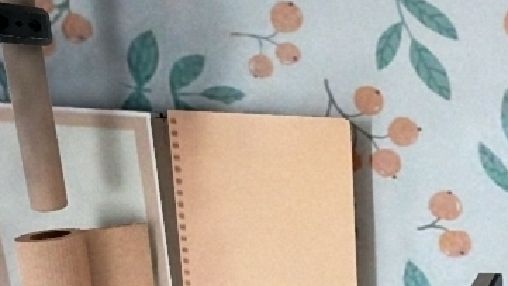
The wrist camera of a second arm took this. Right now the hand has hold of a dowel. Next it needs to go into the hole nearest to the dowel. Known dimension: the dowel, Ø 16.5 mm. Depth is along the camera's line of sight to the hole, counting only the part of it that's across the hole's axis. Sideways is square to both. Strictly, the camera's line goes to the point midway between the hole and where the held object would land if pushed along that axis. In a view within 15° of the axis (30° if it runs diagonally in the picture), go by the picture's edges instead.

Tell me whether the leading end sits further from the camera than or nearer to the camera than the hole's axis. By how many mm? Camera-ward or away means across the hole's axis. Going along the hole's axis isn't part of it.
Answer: Can't tell exactly from this view: somewhere between 6 mm nearer and 10 mm further. A closer look or another angle would help.
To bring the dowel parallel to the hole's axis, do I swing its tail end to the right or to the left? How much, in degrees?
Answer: 1 degree right
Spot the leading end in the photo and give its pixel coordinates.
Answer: [50, 211]
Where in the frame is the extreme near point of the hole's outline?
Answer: [51, 238]
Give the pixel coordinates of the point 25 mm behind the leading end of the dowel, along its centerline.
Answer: [43, 173]
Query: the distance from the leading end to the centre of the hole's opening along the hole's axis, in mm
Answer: 15
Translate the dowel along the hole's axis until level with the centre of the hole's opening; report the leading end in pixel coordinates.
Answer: [53, 234]
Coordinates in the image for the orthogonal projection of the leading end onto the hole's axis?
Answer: [47, 212]
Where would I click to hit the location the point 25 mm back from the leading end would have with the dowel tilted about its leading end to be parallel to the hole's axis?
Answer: [44, 173]
